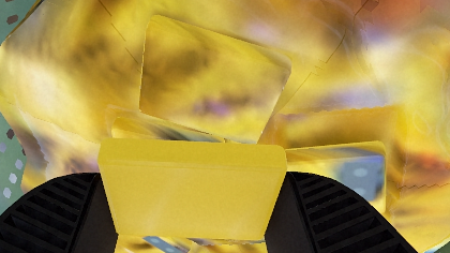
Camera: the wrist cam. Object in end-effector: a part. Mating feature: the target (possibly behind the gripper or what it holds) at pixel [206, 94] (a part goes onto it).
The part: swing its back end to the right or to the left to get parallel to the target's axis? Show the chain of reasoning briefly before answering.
Leading end at [191, 183]
10 mm back along its center line: [190, 217]
If it were straight, that would be at [182, 216]
The difference has a component of 8.1 px to the right
At about 4.32 px/mm, that's 8.1 / 4.32 = 1.9 mm
Its back end leans asin(1.9 / 10) = 11° that way, so its leading end points to the left
Answer: left
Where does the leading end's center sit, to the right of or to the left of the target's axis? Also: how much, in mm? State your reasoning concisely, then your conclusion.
Leading end at [191, 183], target at [206, 94]
Gap along the axis ≈ 30.4 mm
Pushed straight on, it lands at [215, 103]
Its miss has a component of 11.1 px to the right
Scale that way ≈ 3.42 px/mm
Offset = 11.1 / 3.42 = 3.2 mm
Answer: 3.2 mm right
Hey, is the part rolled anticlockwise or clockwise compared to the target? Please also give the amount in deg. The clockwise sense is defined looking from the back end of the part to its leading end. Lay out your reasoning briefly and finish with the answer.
Across its leading end, its midline runs from [110, 179] to [272, 187]
Matched to the target, that would run from [110, 171] to [269, 194]
So it's rolled about 9° anticlockwise
Answer: 9° anticlockwise
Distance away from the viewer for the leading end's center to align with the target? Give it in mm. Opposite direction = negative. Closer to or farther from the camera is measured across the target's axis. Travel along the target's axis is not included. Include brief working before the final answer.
Leading end at [191, 183], target at [206, 94]
Gap along the axis ≈ 30.4 mm
Pushed straight on, it lands at [215, 103]
Its miss has a component of 6.0 px away from the viewer
Scale that way ≈ 2.64 px/mm
Offset = 6.0 / 2.64 = 2.3 mm
Answer: -2.3
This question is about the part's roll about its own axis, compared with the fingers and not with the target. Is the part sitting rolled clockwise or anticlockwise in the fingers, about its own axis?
clockwise
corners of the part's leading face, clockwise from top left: [100, 134], [286, 142], [261, 220], [119, 214]
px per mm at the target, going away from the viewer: 2.7
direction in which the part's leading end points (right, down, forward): [0.03, -0.80, 0.61]
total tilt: 11°
